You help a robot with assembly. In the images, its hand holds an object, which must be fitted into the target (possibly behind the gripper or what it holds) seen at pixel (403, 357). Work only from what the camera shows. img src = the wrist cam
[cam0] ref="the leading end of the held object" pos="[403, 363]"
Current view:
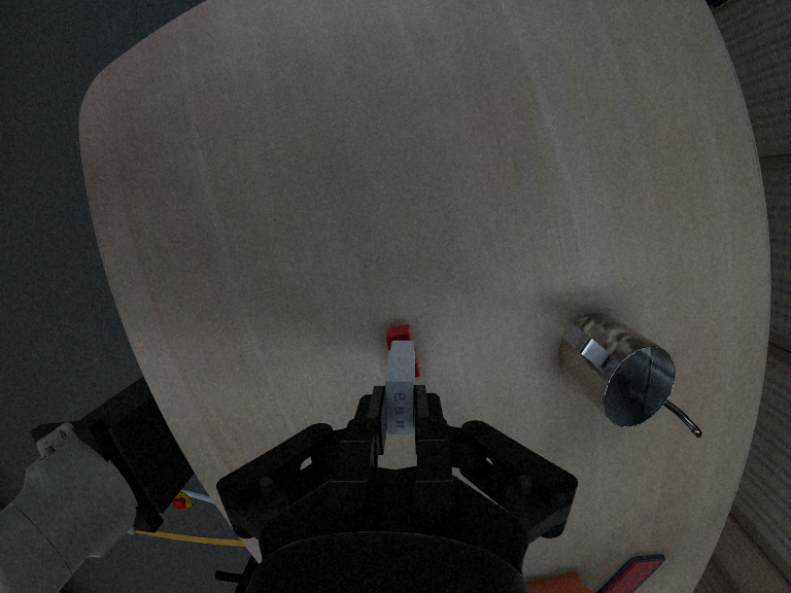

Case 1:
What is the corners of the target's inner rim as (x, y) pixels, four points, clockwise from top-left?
[386, 338], [407, 333], [418, 375], [398, 380]

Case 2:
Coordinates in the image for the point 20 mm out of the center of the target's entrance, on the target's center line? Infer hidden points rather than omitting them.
[402, 368]

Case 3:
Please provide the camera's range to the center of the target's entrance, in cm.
27.2 cm

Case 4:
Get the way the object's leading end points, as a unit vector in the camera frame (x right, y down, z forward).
[0.05, -0.22, 0.98]

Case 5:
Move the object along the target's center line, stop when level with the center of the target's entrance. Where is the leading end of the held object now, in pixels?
[404, 353]

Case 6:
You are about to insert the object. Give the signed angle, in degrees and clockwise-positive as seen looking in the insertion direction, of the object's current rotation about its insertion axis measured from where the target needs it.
+13°

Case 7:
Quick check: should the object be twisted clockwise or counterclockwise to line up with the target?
counterclockwise

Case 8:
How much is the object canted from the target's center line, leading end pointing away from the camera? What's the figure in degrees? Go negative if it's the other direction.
0

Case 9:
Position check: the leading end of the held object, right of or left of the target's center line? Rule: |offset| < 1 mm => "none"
none

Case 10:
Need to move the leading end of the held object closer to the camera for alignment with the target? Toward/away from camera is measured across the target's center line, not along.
no
